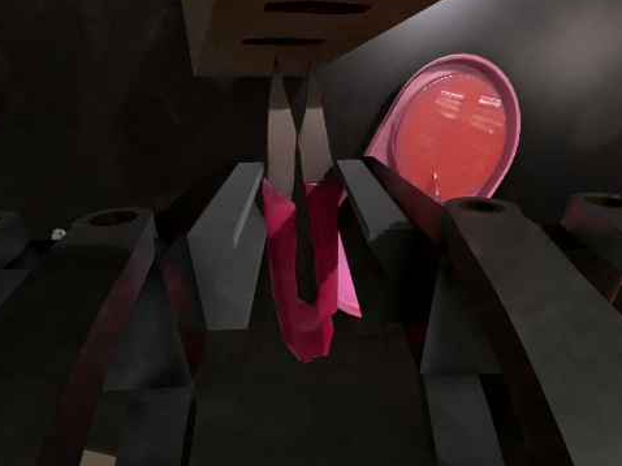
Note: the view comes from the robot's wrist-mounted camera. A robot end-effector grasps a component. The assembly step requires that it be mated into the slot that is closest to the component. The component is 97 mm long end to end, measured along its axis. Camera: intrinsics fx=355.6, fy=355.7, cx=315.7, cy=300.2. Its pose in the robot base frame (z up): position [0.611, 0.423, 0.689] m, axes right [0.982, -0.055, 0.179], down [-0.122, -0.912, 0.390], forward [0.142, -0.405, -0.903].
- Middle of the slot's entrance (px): (284, 41)
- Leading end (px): (292, 56)
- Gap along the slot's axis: 3 mm
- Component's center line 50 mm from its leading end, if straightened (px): (304, 236)
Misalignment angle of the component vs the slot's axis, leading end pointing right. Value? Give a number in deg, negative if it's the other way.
0
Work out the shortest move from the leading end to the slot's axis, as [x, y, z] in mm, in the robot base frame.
[-2.1, 0.0, 2.1]
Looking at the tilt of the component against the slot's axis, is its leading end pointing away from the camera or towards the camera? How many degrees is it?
0 degrees
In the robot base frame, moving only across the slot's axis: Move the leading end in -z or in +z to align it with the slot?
+z
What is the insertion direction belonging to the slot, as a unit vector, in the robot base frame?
[0.00, 1.00, 0.00]
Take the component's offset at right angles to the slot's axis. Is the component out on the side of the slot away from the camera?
Yes
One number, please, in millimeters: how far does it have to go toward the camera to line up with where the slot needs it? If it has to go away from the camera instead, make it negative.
+2 mm
